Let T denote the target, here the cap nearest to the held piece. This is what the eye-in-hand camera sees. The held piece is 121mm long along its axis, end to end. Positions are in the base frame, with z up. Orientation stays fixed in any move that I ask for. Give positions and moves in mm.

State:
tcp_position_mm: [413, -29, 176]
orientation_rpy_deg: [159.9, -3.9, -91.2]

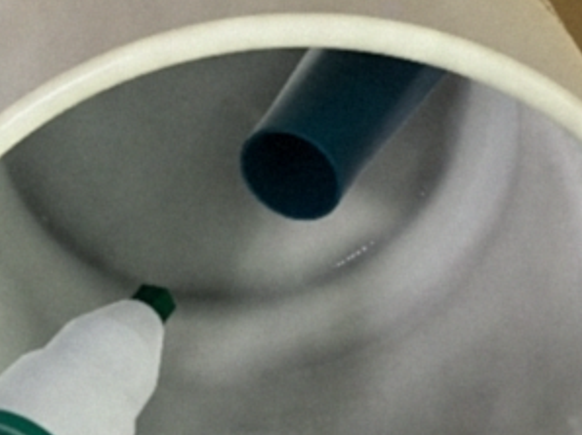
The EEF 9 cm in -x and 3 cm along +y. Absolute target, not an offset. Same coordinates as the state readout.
[323, 1, 176]
